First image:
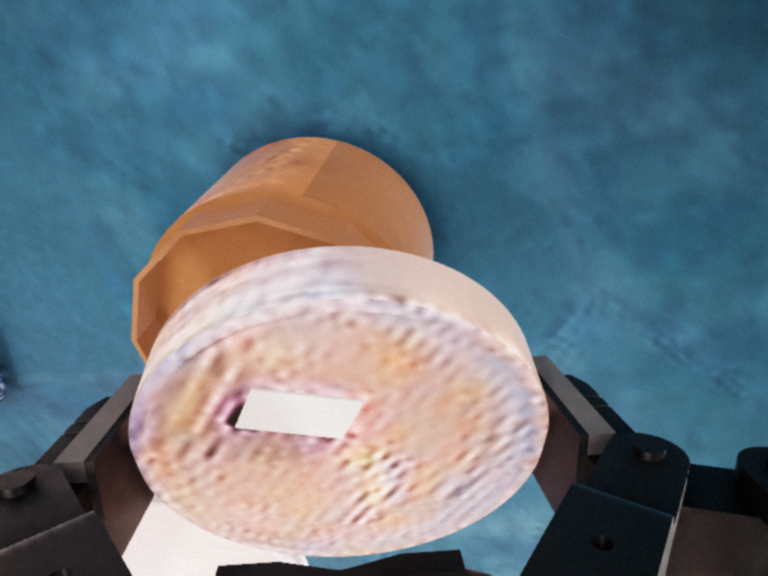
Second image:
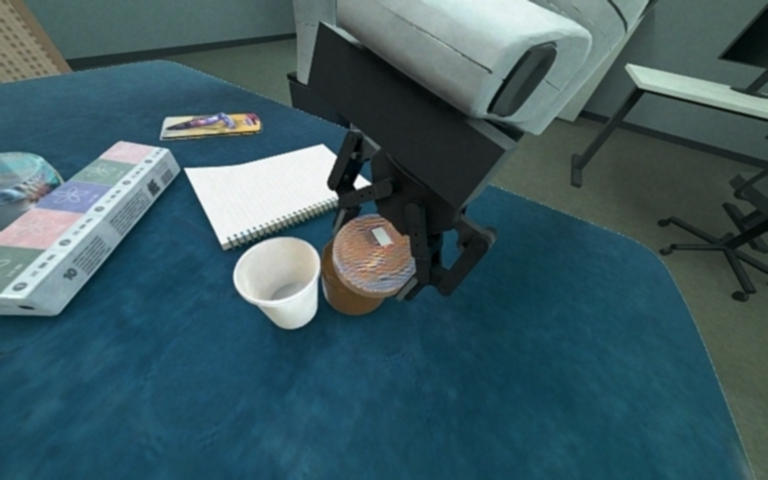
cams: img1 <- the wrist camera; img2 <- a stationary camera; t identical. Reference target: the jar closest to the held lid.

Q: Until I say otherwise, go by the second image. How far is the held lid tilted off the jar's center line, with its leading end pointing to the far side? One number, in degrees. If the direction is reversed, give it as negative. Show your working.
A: Leading end at (375, 256)
10 mm back along its center line: (376, 252)
If it were straight, that would be at (376, 250)
The difference has a component of 1.6 px to the near side
At about 0.8 px/mm, that's 1.6 / 0.8 = 2.0 mm
Its rear end leans asin(2.0 / 10) = 12° that way, so its leading end points to the far side
Final answer: 12
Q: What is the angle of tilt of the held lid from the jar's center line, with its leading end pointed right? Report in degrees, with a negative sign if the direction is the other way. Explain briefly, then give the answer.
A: Leading end at (375, 256)
10 mm back along its center line: (376, 252)
If it were straight, that would be at (376, 250)
The difference has a component of 0.6 px right
At about 1.04 px/mm, that's 0.6 / 1.04 = 0.6 mm
Its rear end leans asin(0.6 / 10) = 3° that way, so its leading end points left
Final answer: -3
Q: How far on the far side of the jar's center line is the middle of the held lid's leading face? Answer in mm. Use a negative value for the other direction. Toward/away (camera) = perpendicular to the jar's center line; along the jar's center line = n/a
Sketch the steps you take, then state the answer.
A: The second image: leading end at (375, 256), jar at (357, 256)
The first image: leading end at (344, 400), jar at (272, 352)
Let g be the gap along the axis, d the offset away from the second image's camera, and s the offset to the right in the second image
s ≈ 18.8 mm
In the second image it looks 0.8 mm out along the axis: 0.61 g + 0.79 d - 0.05 s = 0.8
In the first image it looks 3.4 mm out along the axis: 0.67 g - 0.3 d - 0.68 s = 3.4
Solving: g = 18.7 mm, d = -12.2 mm
Final answer: -12.2
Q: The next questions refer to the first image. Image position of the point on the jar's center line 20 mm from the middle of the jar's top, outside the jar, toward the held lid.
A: (247, 405)
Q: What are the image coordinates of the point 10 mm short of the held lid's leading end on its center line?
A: (344, 437)
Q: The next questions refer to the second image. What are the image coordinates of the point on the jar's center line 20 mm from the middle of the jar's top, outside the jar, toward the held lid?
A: (357, 244)
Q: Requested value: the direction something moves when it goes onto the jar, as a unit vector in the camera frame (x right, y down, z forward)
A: [-0.11, 0.66, 0.74]
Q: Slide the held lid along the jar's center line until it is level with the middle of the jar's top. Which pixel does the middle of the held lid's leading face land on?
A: (373, 267)
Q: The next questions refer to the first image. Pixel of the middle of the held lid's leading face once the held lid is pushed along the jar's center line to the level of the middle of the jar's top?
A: (357, 349)
